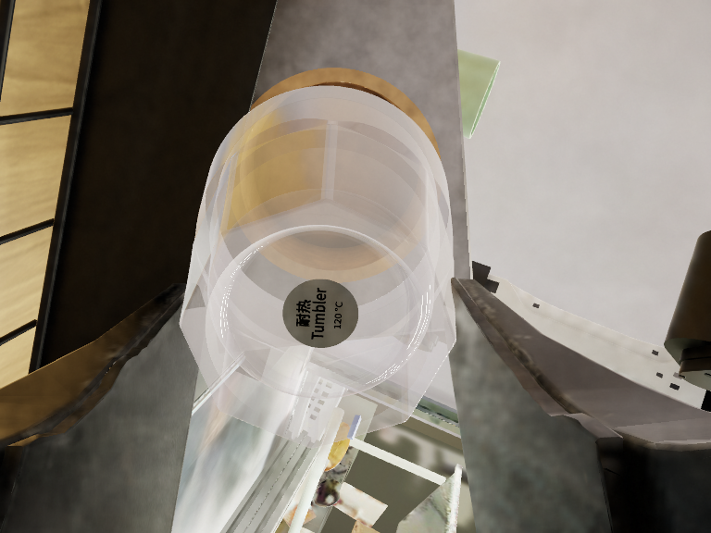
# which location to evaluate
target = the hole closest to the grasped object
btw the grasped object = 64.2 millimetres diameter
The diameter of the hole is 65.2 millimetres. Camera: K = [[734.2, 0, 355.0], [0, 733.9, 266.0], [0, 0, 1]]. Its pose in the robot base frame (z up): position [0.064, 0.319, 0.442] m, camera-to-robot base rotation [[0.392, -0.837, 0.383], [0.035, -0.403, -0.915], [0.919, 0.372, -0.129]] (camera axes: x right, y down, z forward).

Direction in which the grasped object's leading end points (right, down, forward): [-0.02, -0.36, 0.93]
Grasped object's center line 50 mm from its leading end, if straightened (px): (320, 251)

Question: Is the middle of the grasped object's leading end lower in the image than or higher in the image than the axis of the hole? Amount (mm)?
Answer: Lower, 1 mm

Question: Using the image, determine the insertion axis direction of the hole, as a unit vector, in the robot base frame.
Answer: [0.57, -0.79, -0.22]
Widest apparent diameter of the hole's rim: 190 px
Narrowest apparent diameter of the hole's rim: 187 px
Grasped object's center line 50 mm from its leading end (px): (322, 282)
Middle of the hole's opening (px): (334, 179)
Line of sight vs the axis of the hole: 7°

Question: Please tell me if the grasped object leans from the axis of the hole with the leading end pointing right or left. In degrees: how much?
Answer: 0°

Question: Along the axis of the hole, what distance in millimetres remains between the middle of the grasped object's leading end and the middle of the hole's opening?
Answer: Hard to tell from nearly end-on: about 45 to 72 mm. A side view would help.

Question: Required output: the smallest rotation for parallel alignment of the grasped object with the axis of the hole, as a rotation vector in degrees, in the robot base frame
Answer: [-3, 0, -7]

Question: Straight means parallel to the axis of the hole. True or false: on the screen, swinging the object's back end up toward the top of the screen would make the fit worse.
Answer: False

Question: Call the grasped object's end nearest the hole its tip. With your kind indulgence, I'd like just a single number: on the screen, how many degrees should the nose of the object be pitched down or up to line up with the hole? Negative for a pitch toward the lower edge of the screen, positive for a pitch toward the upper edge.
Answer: -7°
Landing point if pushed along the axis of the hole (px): (332, 180)
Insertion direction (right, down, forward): [-0.01, -0.24, 0.97]
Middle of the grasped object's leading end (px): (327, 209)
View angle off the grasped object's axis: 17°
